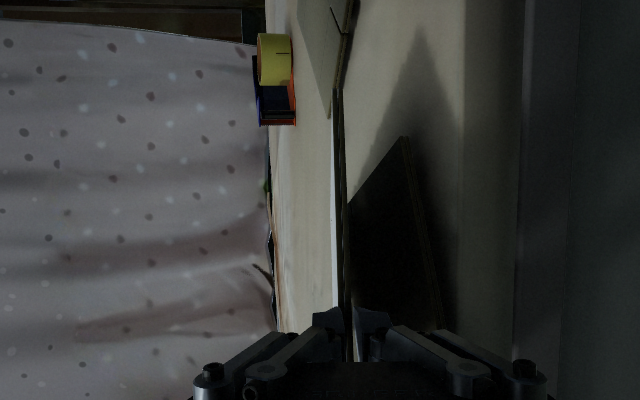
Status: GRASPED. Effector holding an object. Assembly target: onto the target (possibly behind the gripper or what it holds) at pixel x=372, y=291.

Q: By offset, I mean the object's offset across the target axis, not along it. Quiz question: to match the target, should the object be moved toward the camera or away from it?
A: Away from it
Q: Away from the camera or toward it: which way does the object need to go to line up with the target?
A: away
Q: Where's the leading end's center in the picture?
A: (343, 274)
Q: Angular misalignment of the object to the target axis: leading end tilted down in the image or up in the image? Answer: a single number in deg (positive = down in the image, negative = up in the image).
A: 4.6
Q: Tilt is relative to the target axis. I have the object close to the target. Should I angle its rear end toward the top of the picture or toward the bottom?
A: Bottom
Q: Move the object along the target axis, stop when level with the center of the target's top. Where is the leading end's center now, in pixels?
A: (384, 270)
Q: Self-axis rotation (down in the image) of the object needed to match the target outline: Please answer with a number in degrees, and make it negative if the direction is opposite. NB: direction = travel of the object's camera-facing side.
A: 5.6
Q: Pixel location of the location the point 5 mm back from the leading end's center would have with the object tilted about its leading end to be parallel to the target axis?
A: (336, 275)
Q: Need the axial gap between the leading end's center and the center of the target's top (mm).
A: 32.3 mm
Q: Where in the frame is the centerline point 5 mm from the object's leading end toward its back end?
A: (336, 274)
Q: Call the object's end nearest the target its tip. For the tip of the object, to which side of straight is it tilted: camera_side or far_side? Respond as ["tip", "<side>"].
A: ["tip", "camera_side"]
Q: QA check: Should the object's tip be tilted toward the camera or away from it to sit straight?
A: The tip should be tilted 12.2° away from the camera.
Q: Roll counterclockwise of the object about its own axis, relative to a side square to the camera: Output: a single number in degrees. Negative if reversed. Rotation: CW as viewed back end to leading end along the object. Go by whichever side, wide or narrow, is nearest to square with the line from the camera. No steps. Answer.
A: 14.2
